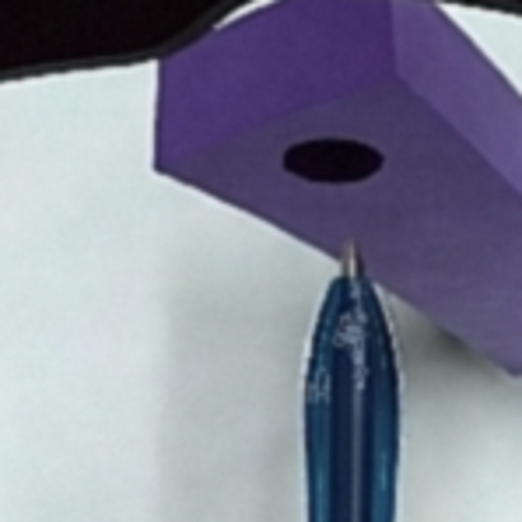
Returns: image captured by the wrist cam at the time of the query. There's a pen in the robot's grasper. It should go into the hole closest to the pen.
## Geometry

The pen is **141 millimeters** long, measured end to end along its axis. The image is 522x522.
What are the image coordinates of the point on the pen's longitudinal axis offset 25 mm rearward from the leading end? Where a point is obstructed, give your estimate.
[351, 460]

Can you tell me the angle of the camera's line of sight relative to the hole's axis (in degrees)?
57°

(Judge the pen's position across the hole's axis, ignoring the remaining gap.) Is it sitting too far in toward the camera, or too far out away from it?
Too far in toward the camera

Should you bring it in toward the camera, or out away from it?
Out away from it

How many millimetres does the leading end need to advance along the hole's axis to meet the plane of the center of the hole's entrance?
13 mm

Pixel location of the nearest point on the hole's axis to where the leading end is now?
[335, 255]

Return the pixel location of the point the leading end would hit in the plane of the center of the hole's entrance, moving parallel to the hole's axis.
[348, 142]

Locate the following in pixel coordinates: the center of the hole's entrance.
[333, 162]

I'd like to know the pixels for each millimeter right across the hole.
9.6

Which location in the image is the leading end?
[351, 237]
